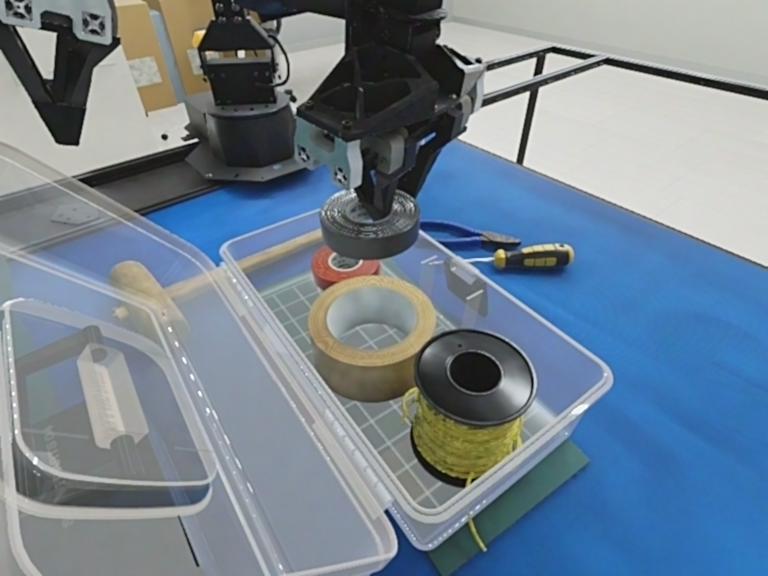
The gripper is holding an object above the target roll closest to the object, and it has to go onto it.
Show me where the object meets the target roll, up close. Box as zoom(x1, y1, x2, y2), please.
zoom(220, 180, 520, 480)
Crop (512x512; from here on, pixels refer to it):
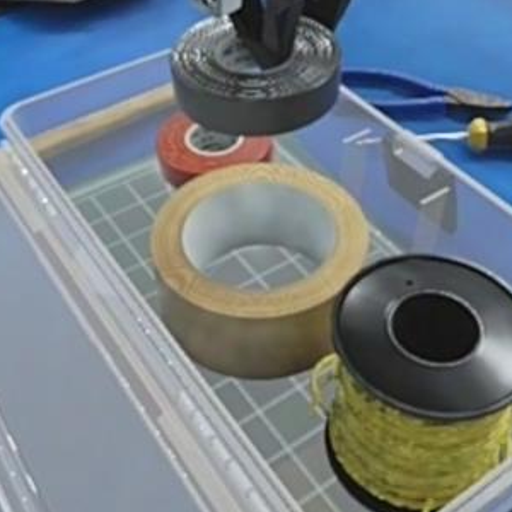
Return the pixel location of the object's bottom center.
[257, 87]
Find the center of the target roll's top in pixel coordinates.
[259, 231]
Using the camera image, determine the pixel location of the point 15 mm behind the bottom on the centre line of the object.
[255, 59]
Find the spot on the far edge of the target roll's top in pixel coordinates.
[256, 162]
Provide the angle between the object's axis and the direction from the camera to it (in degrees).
56°
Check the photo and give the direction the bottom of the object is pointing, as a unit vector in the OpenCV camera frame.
[0.02, 0.75, 0.66]
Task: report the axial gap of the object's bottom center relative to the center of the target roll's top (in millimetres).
75 mm
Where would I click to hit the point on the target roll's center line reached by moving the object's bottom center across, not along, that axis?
[254, 110]
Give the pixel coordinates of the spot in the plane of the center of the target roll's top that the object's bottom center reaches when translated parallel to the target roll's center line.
[260, 207]
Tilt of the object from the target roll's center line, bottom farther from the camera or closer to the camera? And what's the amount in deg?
0°
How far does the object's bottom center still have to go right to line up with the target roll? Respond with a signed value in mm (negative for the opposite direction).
-1
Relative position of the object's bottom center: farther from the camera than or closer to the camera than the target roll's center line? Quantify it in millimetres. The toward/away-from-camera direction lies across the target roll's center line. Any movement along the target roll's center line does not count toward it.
Farther, 18 mm
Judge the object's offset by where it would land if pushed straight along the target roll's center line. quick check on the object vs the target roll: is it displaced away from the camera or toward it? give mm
away from the camera, 18 mm
